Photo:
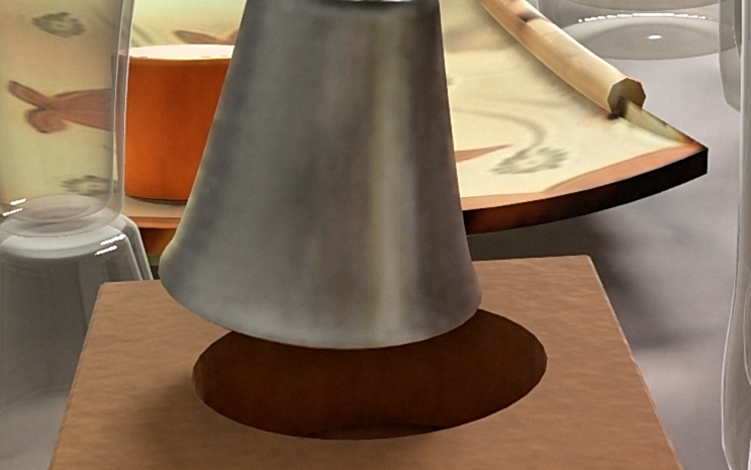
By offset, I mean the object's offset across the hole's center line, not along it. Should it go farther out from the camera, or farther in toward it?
Farther in toward the camera, 2 mm.
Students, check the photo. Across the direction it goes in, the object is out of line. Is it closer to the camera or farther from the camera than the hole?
Farther
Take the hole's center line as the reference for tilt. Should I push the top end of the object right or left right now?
Left
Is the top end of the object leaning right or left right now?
Right
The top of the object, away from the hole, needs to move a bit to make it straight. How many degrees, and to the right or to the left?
8° to the left
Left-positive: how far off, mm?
5 mm
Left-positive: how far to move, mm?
-5 mm
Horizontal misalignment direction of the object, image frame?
left
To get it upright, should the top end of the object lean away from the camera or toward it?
away
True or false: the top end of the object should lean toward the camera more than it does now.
False
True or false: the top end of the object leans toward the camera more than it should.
True
